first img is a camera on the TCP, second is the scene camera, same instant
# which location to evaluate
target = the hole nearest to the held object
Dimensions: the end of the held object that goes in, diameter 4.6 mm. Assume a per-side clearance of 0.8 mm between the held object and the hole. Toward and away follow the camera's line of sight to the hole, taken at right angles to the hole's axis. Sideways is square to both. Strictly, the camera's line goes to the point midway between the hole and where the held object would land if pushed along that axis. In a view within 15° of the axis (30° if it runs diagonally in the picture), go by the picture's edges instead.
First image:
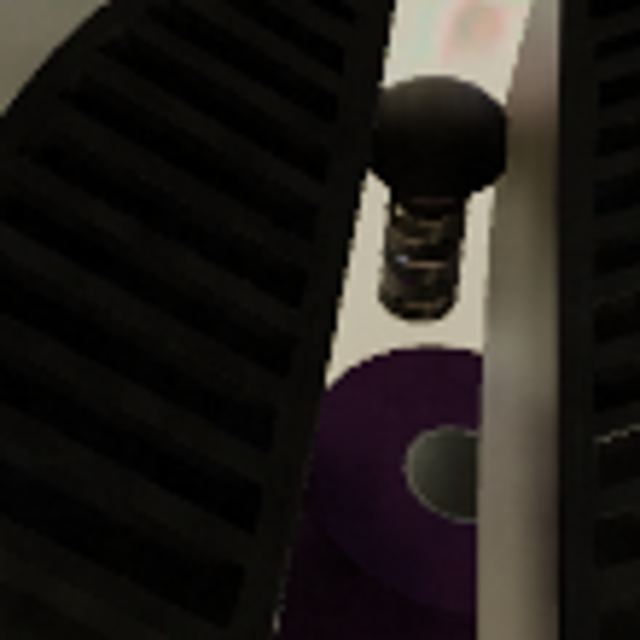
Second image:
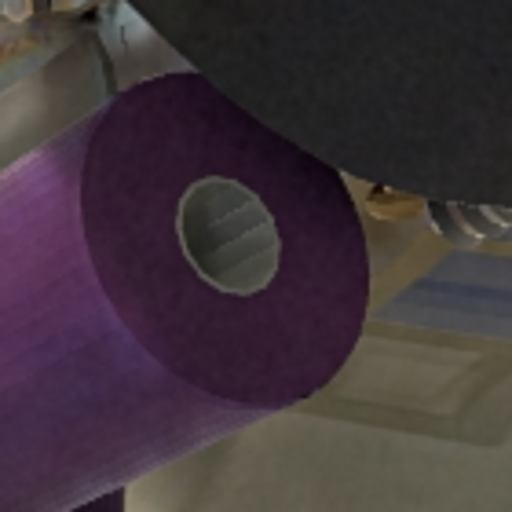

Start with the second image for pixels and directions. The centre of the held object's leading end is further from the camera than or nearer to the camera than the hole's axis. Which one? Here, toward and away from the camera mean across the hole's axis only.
Further
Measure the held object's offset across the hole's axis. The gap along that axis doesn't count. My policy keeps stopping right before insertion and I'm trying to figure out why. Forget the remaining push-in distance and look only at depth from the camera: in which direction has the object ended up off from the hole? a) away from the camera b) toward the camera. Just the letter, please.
a
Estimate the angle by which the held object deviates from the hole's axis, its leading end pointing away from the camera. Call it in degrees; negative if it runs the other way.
-11
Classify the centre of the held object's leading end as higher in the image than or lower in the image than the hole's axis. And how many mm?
Lower, 4.2 mm
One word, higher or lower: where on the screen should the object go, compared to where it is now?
higher
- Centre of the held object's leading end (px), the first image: (415, 317)
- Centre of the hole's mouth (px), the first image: (461, 474)
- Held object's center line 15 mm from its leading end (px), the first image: (437, 124)
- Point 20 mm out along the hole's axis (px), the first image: (564, 243)
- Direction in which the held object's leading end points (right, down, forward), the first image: [-0.14, 0.81, 0.57]
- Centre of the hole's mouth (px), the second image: (228, 235)
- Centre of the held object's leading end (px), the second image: (423, 221)
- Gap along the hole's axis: 8.4 mm
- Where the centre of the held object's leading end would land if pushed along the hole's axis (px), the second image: (322, 274)
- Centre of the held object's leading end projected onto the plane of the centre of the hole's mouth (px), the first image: (376, 411)
